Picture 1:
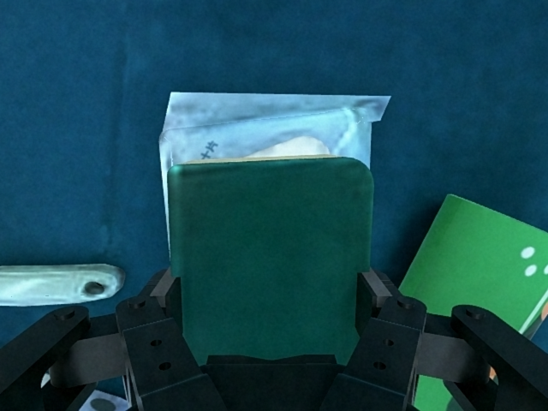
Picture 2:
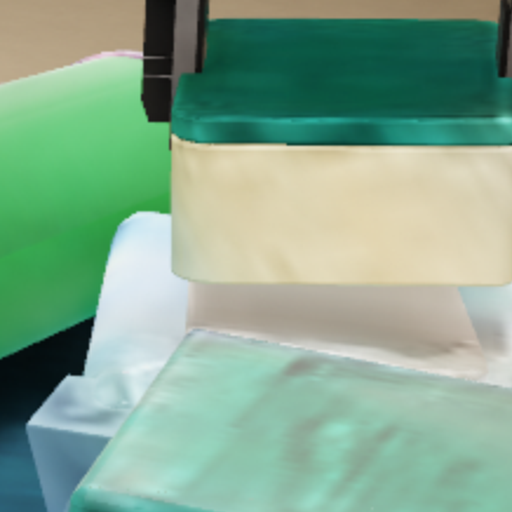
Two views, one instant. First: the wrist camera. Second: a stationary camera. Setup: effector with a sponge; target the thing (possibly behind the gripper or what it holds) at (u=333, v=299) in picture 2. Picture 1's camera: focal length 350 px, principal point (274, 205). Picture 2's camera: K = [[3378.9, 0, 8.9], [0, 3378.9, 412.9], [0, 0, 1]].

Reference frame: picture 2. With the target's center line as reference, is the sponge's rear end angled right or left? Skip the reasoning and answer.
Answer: left

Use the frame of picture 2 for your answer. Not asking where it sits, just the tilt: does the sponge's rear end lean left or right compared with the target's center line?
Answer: left

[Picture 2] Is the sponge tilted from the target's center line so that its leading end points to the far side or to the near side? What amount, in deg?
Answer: 1° to the far side

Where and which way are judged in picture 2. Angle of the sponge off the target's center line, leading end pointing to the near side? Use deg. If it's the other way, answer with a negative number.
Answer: -1
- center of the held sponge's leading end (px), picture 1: (266, 267)
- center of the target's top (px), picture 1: (269, 254)
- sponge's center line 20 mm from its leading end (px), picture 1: (269, 284)
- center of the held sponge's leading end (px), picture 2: (344, 222)
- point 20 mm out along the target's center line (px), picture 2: (346, 215)
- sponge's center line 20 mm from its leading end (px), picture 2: (346, 137)
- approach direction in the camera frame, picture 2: [-0.12, 0.94, 0.31]
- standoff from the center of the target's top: 18.2 mm
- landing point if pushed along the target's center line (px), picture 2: (332, 298)
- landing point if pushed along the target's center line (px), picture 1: (269, 254)

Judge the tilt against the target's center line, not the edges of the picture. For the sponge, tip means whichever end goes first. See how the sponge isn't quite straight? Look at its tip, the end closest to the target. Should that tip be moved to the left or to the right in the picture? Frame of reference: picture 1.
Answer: Right

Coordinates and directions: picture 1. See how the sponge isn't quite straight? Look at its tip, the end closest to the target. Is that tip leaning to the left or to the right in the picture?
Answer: Left
